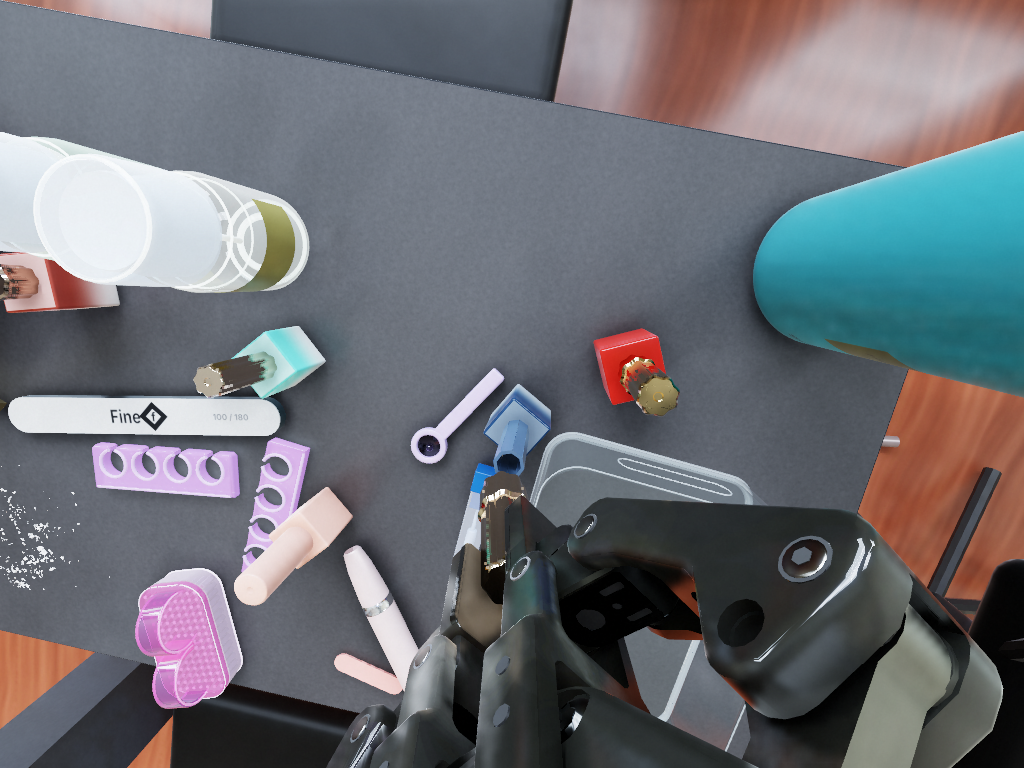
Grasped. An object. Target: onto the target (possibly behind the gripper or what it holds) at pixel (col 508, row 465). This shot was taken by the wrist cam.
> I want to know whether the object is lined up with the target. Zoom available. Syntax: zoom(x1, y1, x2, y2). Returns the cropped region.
zoom(450, 430, 560, 540)
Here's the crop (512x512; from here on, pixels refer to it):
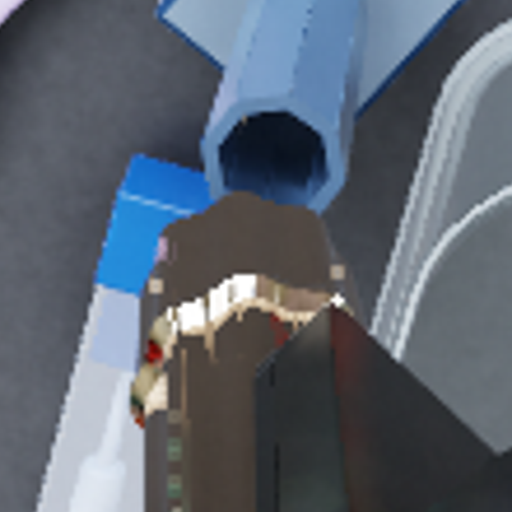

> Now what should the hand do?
Tilt the object's rear end 9 degrees to the left and 2 degrees toward the viewer, pivoting on its leading end. Then push it straight on.

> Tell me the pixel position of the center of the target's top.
(273, 162)

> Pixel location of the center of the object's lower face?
(247, 288)

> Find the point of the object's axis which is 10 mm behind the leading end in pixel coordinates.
(253, 351)

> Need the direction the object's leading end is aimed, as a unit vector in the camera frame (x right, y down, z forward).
[-0.06, -0.27, 0.96]

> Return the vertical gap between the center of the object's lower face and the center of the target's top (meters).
0.0292 m

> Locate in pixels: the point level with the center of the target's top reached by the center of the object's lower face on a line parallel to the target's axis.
(277, 160)

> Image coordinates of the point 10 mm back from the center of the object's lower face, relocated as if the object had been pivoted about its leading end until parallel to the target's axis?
(234, 342)

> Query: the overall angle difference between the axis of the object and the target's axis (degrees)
9 degrees
